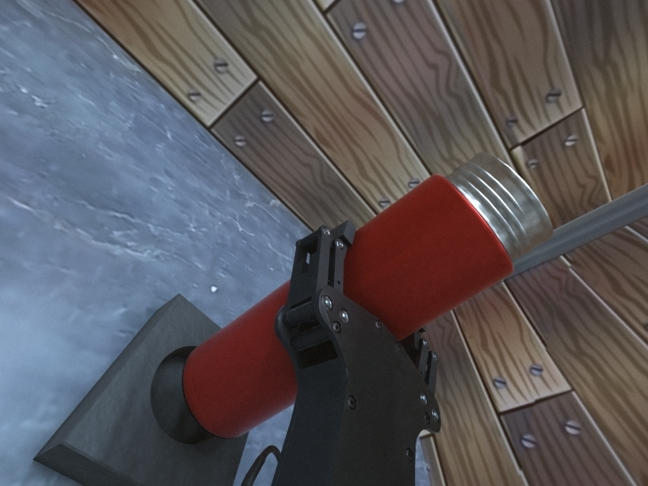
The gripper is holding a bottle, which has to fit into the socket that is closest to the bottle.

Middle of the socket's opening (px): (196, 391)
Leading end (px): (222, 387)
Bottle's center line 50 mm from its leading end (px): (275, 351)
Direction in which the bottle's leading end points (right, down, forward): [-0.78, 0.58, 0.24]
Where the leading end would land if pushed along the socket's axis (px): (198, 399)
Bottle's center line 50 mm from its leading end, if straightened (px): (273, 361)

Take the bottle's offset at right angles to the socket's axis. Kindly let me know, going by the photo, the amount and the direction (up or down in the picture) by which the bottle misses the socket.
Down, 6.1 mm

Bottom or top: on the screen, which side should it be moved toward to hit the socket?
top

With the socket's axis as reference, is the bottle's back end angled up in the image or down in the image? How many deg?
Up, 5°

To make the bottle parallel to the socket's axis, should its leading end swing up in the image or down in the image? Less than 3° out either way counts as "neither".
Up

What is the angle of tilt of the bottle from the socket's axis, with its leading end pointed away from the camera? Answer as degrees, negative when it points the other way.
-7

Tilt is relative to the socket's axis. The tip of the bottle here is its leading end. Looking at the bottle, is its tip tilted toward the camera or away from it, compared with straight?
toward
